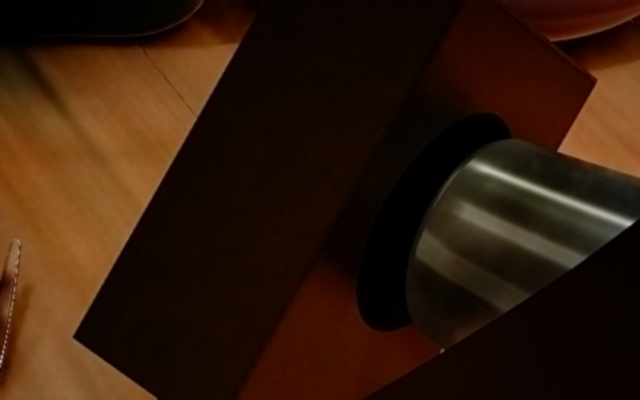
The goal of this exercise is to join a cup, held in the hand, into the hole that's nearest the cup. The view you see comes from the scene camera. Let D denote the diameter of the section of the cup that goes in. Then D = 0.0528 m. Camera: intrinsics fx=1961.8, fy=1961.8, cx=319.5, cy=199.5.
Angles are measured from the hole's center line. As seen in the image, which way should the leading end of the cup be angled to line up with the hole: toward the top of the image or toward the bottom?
top
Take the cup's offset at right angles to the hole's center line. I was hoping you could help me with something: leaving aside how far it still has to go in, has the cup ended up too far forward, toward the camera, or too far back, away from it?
back
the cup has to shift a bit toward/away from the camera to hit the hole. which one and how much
toward, 8.8 mm
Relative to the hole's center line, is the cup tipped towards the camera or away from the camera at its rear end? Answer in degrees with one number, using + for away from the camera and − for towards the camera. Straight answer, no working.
-5
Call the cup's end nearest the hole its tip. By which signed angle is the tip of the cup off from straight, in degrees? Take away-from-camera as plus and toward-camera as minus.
+5°
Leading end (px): [469, 236]
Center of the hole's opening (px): [437, 223]
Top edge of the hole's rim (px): [500, 117]
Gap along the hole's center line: 4.3 mm
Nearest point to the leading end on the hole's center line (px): [452, 232]
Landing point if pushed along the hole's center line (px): [454, 227]
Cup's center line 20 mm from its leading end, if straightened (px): [542, 279]
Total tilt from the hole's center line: 6 degrees
